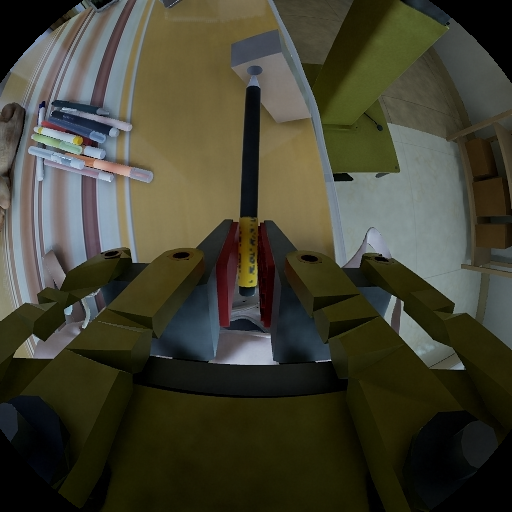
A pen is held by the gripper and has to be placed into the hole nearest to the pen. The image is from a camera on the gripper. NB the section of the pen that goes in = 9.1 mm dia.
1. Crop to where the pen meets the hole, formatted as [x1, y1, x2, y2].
[200, 30, 300, 130]
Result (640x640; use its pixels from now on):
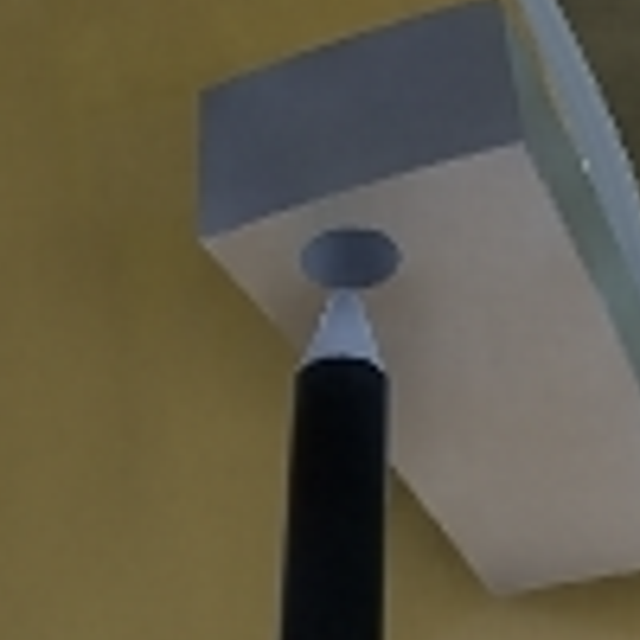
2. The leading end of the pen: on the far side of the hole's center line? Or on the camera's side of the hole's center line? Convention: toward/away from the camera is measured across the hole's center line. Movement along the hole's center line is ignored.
Far side
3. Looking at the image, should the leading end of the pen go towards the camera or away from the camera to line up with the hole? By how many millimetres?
3 mm towards
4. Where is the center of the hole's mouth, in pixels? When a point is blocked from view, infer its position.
(350, 259)
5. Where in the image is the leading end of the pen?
(345, 289)
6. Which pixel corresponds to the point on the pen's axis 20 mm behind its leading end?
(339, 432)
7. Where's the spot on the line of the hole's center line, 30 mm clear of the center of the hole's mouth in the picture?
(363, 482)
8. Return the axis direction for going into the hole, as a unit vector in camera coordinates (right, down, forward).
[-0.04, -0.99, -0.09]
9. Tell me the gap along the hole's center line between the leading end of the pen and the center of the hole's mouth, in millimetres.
2
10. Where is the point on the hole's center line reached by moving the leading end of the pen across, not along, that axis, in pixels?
(350, 269)
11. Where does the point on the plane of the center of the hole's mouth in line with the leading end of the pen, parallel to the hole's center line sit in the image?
(345, 279)
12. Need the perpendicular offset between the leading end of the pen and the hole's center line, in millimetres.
3
